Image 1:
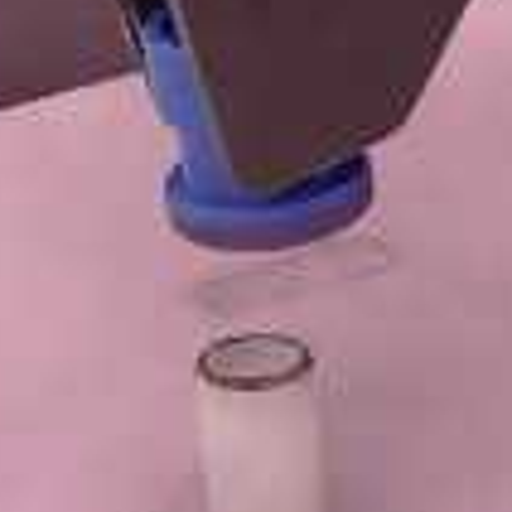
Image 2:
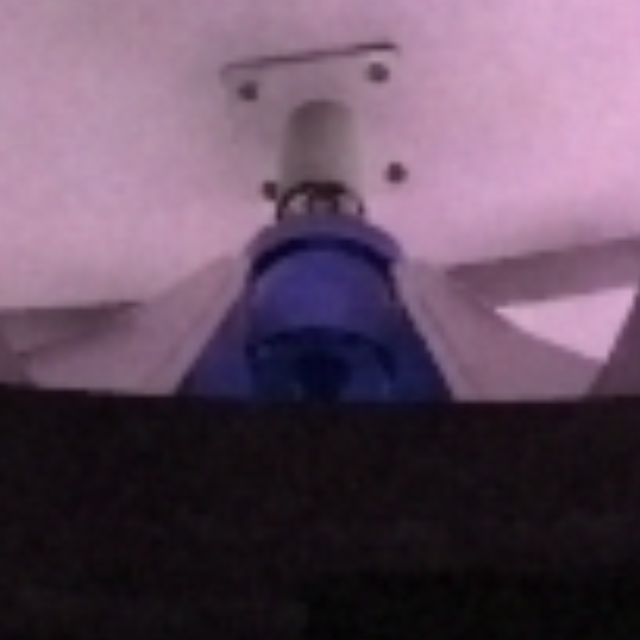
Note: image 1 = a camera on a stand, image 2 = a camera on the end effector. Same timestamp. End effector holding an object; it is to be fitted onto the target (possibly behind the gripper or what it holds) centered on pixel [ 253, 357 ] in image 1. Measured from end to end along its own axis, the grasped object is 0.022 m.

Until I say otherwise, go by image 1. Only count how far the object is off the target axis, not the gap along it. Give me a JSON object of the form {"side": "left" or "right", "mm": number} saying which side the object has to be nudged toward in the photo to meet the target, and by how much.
{"side": "left", "mm": 2.2}

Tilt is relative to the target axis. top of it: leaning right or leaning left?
left
